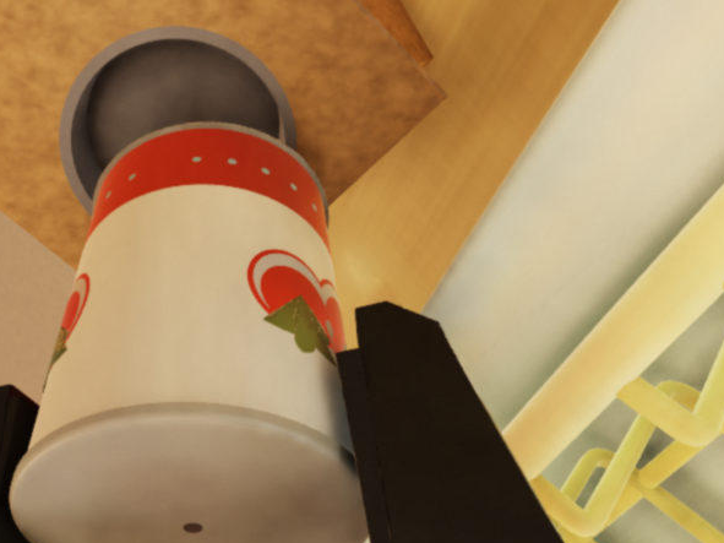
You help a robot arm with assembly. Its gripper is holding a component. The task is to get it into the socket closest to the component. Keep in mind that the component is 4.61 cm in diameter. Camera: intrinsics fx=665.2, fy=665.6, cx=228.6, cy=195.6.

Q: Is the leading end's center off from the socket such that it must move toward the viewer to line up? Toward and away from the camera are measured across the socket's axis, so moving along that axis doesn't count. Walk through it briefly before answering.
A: Leading end at [210, 221], socket at [178, 147]
Gap along the axis ≈ 21.1 mm
Pushed straight in, it lands at [212, 184]
Its miss has a component of 32.0 px away from the viewer
Scale that way ≈ 4.24 px/mm
Offset = 32.0 / 4.24 = 7.5 mm
Answer: yes
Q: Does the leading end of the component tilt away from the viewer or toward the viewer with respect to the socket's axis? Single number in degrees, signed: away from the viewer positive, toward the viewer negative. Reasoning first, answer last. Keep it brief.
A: If it were straight, the component would be seen about 23° from end-on
It's seen about 40° from end-on
Its rear end leans 40 - 23 = 17° away from the viewer, so its leading end points toward the viewer
Answer: -17
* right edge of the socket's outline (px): [283, 163]
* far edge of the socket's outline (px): [165, 243]
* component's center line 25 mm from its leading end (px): [204, 318]
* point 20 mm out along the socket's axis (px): [170, 177]
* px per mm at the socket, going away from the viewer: 4.3
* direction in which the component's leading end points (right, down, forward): [0.02, -0.62, 0.79]
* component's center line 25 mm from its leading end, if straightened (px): [206, 283]
